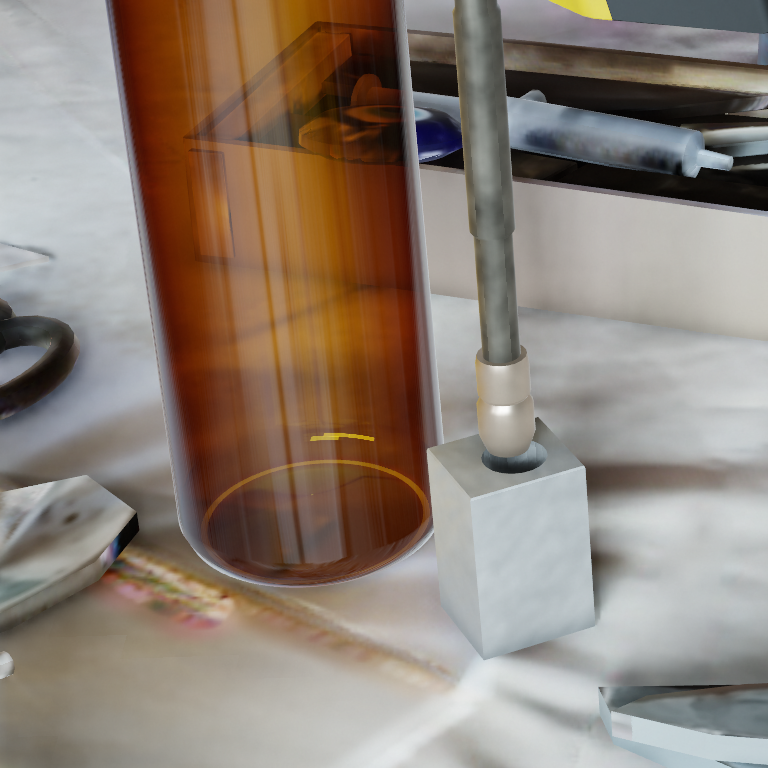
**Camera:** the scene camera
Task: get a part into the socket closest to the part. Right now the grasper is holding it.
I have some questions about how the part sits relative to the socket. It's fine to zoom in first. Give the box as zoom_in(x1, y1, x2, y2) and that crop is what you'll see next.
zoom_in(340, 270, 630, 560)
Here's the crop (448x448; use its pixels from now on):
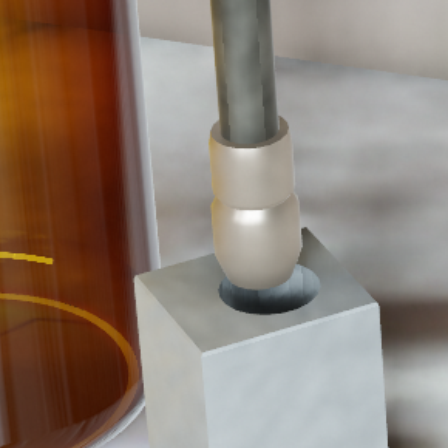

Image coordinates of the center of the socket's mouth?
[269, 287]

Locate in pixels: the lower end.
[260, 278]

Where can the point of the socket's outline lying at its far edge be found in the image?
[267, 261]

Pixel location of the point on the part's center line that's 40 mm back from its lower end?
[243, 44]

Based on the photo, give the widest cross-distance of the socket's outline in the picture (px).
102 px

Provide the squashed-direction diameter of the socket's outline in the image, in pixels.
53 px

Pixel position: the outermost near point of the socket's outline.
[271, 314]

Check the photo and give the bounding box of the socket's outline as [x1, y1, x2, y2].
[218, 261, 320, 314]

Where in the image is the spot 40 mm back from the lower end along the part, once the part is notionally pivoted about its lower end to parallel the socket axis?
[242, 44]

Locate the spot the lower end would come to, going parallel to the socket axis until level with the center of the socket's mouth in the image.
[260, 283]

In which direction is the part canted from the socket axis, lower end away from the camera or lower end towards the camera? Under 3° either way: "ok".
ok

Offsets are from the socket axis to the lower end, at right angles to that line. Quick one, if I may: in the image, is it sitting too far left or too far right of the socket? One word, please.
left

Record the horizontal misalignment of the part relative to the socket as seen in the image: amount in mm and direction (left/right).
1 mm left

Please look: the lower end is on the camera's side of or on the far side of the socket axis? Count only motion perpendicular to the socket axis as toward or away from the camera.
Far side
